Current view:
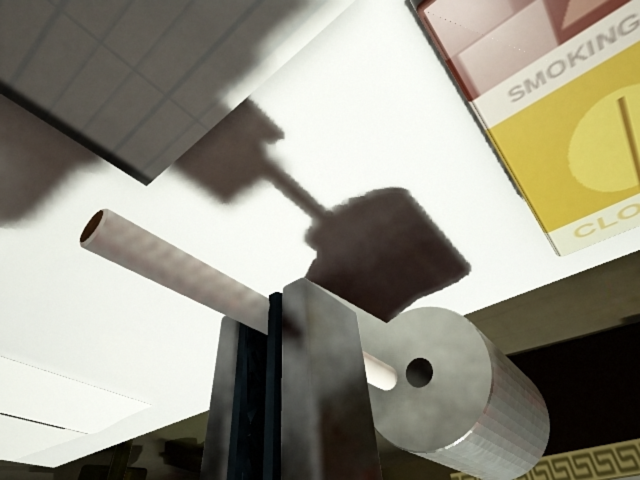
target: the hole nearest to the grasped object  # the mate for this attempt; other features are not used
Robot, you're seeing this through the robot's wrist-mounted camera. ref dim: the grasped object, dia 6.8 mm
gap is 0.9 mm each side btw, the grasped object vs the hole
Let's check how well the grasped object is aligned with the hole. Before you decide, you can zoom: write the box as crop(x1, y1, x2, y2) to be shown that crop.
crop(350, 330, 470, 450)
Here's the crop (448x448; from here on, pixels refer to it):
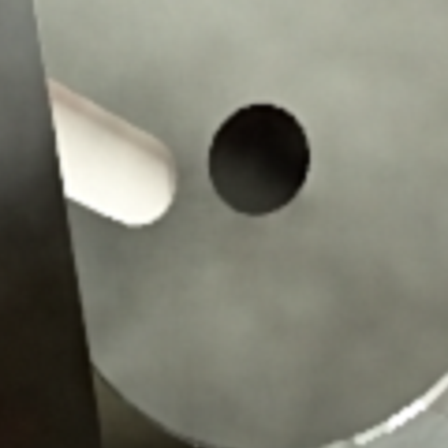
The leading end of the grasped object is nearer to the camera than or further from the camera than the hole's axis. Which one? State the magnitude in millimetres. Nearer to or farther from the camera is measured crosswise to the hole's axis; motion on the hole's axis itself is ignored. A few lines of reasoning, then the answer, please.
Leading end at [140, 181], hole at [258, 158]
Gap along the axis ≈ 5.7 mm
Pushed straight in, it lands at [177, 201]
Its miss has a component of 51.7 px further from the camera
Scale that way ≈ 11.38 px/mm
Offset = 51.7 / 11.38 = 4.5 mm
=> further, 4.5 mm
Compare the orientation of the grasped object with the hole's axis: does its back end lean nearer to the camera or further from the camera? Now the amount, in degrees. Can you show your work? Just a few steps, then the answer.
Leading end at [140, 181]
10 mm back along its center line: [72, 145]
If it were straight, that would be at [70, 141]
The difference has a component of 3.7 px nearer to the camera
At about 11.23 px/mm, that's 3.7 / 11.23 = 0.3 mm
Its back end leans asin(0.3 / 10) = 2° that way, so its leading end points further from the camera
=> nearer, 2°
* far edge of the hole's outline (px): [215, 133]
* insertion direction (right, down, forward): [0.62, 0.50, 0.60]
